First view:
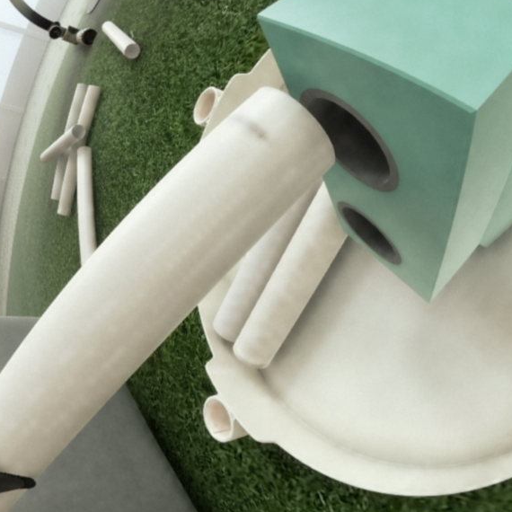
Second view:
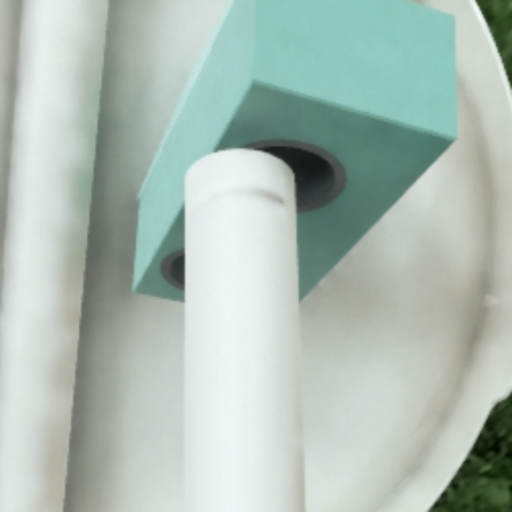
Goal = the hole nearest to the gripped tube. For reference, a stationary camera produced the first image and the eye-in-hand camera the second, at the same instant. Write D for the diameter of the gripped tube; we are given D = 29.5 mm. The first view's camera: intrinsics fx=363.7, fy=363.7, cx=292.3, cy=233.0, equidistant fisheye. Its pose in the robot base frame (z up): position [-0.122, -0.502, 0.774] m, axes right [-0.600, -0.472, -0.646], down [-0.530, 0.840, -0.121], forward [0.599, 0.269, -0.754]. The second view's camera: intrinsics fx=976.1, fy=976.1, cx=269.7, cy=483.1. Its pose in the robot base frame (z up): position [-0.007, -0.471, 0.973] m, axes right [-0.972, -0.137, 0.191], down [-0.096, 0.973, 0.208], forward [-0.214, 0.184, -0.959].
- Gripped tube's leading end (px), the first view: [295, 127]
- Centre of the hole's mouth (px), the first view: [347, 142]
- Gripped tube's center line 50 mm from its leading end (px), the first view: [165, 257]
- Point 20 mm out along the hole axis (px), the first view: [294, 191]
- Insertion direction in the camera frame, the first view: [0.71, -0.69, 0.10]
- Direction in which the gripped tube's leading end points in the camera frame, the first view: [0.68, -0.71, 0.15]
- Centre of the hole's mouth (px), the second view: [281, 178]
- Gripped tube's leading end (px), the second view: [239, 181]
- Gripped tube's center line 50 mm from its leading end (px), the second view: [242, 353]
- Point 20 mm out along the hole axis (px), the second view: [279, 243]
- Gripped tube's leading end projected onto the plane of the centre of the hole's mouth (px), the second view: [240, 160]
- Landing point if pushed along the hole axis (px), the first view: [311, 114]
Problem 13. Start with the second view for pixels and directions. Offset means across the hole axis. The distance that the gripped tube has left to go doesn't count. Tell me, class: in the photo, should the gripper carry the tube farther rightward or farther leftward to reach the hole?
It should carry it farther rightward.
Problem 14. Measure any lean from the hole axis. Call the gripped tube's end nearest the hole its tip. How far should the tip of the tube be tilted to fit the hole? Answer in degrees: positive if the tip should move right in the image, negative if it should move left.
+3°
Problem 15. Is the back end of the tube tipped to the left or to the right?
right
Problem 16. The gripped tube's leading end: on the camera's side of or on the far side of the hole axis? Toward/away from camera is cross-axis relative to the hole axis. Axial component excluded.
Camera's side
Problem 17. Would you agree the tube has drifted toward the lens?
Yes
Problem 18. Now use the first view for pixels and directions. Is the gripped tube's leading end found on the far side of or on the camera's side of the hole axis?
Far side
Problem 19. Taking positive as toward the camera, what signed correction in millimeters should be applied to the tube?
+5.5 mm
